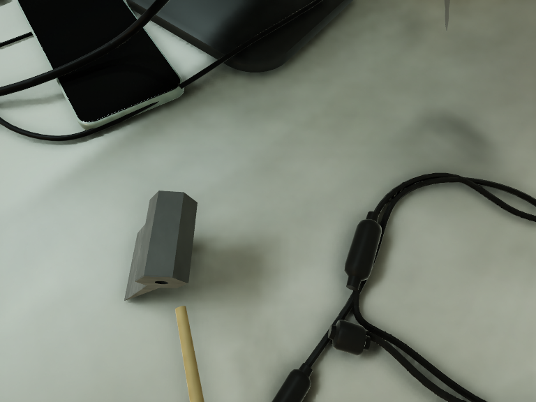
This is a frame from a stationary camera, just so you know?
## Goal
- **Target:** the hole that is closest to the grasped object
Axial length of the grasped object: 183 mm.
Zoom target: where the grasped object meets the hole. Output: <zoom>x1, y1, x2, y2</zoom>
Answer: <zoom>120, 260, 250, 390</zoom>
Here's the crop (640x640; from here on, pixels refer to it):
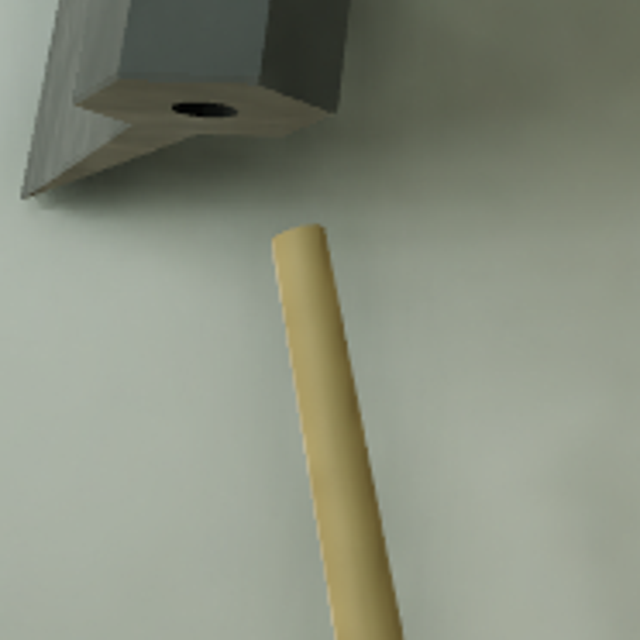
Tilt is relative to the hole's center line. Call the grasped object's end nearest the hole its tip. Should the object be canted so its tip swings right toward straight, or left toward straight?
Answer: Right
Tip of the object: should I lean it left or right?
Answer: Right.
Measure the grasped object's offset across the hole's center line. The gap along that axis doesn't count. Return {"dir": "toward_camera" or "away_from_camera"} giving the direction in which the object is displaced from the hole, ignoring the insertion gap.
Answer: {"dir": "away_from_camera"}
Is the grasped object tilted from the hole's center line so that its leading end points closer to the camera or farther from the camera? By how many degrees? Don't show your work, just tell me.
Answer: 11.0 degrees farther
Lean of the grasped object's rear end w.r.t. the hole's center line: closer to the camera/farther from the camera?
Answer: closer
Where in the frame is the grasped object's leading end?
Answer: x=298, y=235
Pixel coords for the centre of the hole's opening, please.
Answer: x=205, y=110
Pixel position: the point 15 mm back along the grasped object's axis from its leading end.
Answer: x=331, y=422
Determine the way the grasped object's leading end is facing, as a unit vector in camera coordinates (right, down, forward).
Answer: [-0.31, -0.79, 0.52]
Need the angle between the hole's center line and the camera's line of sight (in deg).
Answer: 77.1
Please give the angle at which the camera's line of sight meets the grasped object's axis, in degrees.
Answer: 71.2
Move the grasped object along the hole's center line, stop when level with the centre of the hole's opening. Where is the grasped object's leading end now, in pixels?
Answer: x=311, y=123
